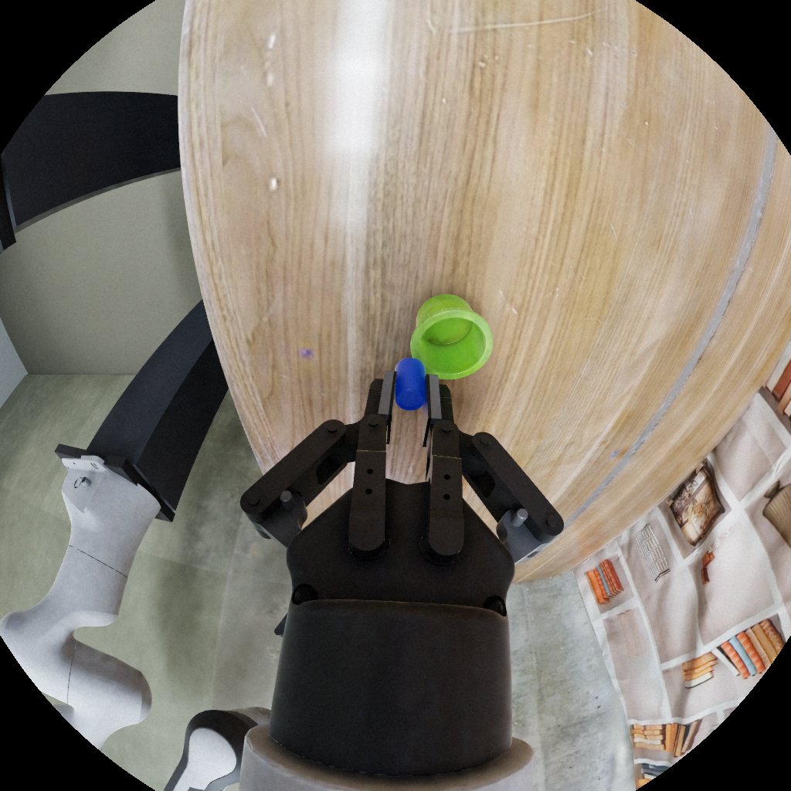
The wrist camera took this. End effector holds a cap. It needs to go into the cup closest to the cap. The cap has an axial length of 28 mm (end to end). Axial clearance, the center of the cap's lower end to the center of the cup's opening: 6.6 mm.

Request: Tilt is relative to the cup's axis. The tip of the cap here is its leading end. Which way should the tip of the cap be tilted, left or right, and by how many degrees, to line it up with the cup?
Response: Left, 2.9 degrees
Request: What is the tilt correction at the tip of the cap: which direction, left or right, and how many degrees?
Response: Left, 2.9°
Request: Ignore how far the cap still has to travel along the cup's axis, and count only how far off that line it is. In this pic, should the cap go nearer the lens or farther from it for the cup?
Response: Nearer
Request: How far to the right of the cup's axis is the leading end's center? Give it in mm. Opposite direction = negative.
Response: -28.0
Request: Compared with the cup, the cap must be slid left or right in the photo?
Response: Right
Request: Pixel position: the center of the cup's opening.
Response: (452, 347)
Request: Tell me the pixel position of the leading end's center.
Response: (410, 369)
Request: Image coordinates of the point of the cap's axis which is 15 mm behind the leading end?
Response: (410, 385)
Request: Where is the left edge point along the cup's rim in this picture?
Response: (419, 353)
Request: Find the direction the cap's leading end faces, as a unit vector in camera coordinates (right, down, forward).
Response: [0.04, -0.66, 0.75]
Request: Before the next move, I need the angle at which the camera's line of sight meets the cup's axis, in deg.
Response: 35.8
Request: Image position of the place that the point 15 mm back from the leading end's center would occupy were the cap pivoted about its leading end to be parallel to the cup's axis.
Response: (411, 386)
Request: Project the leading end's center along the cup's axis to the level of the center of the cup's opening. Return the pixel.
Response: (409, 363)
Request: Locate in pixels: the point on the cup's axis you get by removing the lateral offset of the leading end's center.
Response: (454, 354)
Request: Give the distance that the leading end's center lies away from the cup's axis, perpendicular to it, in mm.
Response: 28.7
